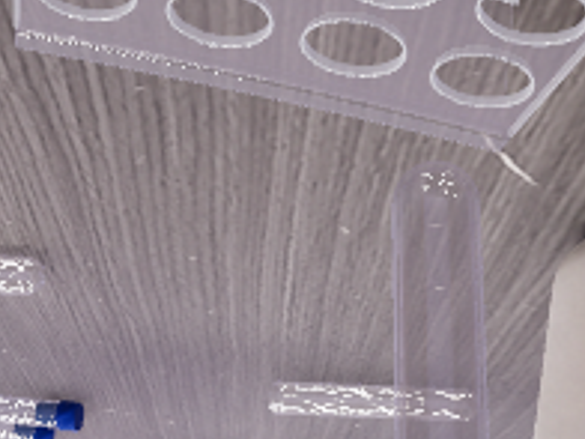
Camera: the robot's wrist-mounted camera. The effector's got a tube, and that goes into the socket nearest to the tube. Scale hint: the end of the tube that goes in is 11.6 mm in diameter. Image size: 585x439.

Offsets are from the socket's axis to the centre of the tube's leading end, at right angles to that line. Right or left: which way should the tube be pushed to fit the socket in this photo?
It should be pushed to the right.
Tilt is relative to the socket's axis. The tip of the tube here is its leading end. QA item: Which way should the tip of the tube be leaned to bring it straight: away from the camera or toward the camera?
The tip should be leaned 4° away from the camera.
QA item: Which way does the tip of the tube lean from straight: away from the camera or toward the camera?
The tip leans 4° toward the camera.
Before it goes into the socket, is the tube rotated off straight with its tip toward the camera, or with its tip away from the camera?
It's rotated with its tip toward the camera.
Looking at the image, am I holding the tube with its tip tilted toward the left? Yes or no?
Yes
